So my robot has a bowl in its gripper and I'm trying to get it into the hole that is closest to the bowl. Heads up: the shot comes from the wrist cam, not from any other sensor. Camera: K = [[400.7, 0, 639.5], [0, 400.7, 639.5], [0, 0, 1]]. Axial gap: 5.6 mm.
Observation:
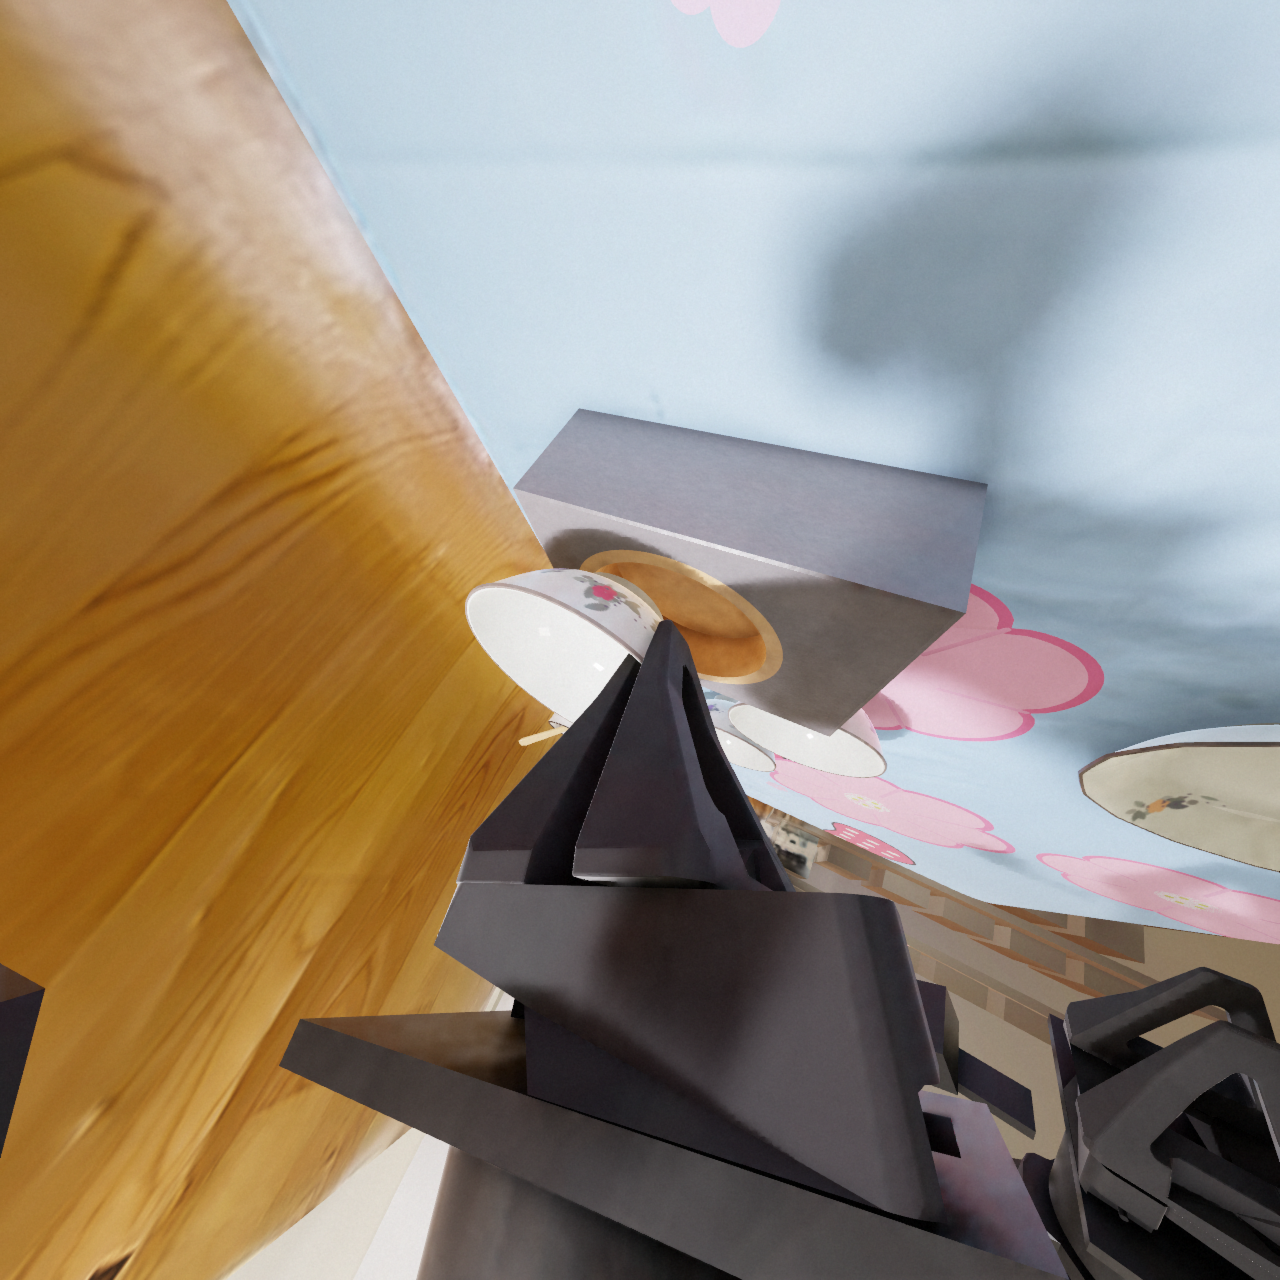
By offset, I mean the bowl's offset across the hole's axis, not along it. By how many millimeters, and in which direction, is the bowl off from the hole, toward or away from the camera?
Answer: 1.9 mm toward the camera

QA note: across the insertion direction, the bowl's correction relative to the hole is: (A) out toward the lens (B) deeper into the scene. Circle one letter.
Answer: B

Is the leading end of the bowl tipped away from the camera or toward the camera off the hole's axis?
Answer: away

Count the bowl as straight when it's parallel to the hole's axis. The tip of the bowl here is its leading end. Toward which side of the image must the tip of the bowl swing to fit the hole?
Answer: Left

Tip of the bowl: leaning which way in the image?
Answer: Right
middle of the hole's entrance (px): (673, 627)
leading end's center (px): (620, 610)
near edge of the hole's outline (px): (704, 585)
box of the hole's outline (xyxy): [590, 562, 765, 677]
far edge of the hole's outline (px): (652, 654)
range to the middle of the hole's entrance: 16.9 cm
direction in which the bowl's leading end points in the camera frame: [0.46, -0.73, 0.51]
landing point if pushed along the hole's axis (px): (626, 599)
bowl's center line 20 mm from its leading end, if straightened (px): (597, 650)
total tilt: 9°
